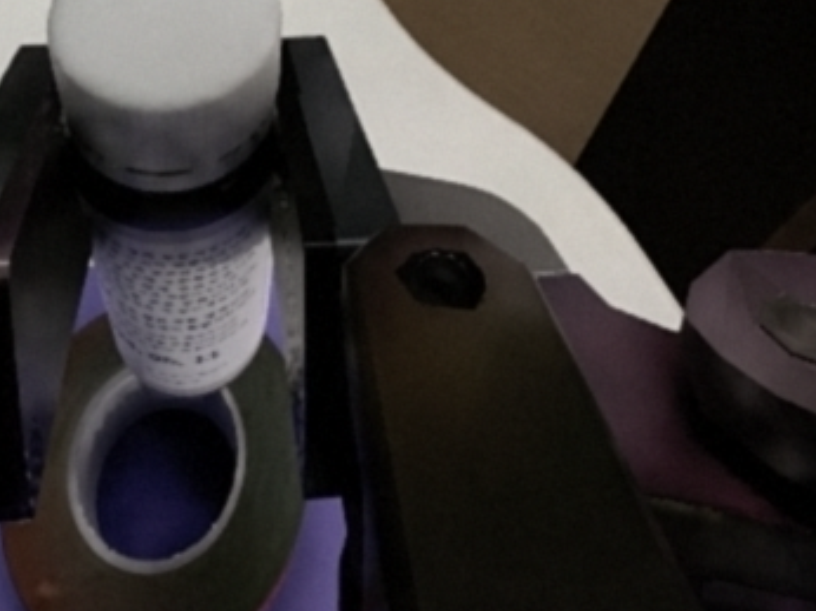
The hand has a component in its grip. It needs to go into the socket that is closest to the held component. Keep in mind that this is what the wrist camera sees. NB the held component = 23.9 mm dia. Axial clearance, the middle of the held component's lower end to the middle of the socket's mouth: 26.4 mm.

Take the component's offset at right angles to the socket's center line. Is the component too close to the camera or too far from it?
Too far
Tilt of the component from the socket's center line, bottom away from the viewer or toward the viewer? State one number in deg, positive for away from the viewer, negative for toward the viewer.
2
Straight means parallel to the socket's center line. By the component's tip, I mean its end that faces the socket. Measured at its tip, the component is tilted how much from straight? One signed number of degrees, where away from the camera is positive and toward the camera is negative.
+2°
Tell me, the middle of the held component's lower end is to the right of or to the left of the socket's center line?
right
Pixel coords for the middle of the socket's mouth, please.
(157, 454)
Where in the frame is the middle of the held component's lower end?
(191, 314)
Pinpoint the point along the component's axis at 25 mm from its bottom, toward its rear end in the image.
(186, 249)
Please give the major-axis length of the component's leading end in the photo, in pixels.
164
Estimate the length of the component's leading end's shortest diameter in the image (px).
147
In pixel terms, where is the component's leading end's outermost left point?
(116, 334)
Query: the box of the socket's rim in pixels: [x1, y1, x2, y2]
[77, 364, 236, 560]
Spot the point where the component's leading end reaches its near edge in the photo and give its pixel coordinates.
(205, 398)
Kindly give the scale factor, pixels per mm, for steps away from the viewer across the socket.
7.1
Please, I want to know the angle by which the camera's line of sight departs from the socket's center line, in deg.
13
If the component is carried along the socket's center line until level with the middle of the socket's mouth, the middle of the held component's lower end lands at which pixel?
(196, 370)
